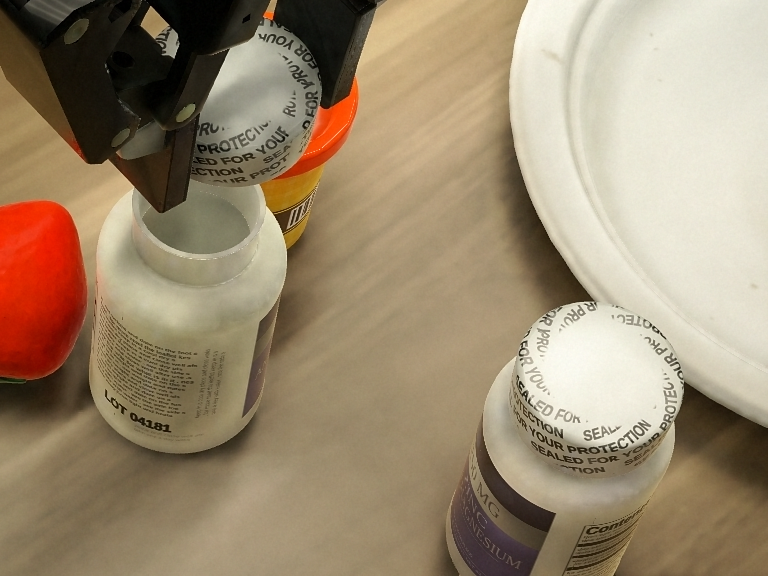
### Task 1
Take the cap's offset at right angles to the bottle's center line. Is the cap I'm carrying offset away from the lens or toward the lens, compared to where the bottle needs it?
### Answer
It's offset away from the lens.

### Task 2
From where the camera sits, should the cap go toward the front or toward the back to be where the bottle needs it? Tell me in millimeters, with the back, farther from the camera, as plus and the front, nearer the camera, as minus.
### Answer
-1.6 mm

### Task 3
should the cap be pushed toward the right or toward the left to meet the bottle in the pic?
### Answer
toward the left

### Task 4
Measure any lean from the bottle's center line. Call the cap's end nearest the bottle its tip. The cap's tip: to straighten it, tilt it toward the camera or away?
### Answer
Toward, by 1.5°.

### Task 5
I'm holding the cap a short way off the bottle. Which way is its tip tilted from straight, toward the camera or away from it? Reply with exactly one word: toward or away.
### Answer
away
